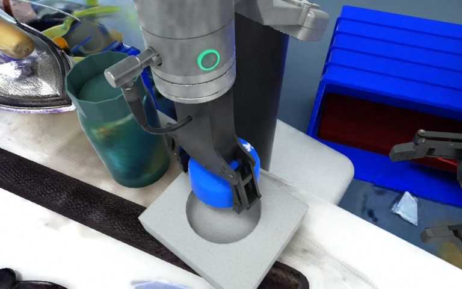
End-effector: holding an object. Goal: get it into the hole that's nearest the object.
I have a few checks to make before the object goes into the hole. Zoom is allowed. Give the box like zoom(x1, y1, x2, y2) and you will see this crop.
zoom(100, 89, 300, 289)
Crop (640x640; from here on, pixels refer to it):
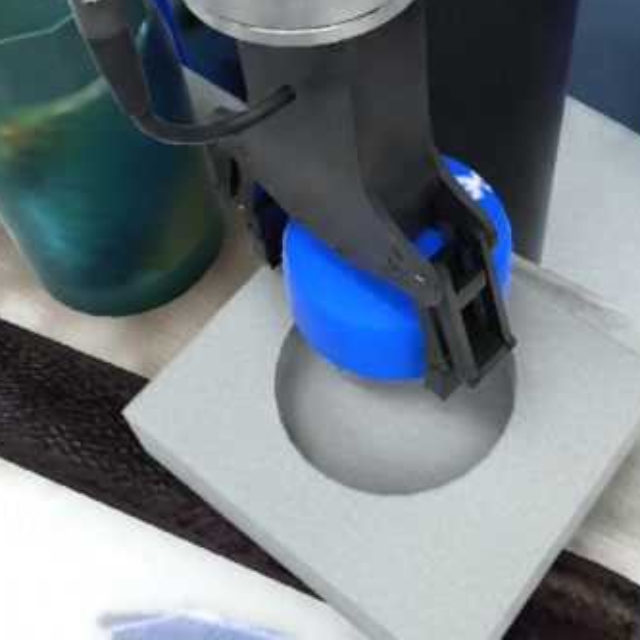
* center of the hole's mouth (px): [395, 376]
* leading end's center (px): [397, 282]
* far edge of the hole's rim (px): [387, 270]
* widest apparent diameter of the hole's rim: 242 px
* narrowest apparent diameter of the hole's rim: 223 px
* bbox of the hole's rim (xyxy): [274, 271, 516, 495]
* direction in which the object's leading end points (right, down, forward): [0.02, 0.63, 0.78]
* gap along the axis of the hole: 3.6 mm
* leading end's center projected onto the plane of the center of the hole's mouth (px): [397, 287]
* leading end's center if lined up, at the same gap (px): [395, 371]

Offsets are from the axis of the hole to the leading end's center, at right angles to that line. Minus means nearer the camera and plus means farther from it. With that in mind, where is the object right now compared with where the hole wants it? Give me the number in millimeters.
+32.2 mm

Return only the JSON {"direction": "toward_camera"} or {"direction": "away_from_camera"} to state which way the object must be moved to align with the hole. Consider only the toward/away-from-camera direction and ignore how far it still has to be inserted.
{"direction": "toward_camera"}

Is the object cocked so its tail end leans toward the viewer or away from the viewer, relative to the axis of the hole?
away

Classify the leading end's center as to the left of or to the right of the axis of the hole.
right

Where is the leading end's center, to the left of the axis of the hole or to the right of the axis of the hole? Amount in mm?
right, 2.9 mm
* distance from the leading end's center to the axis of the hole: 32.4 mm
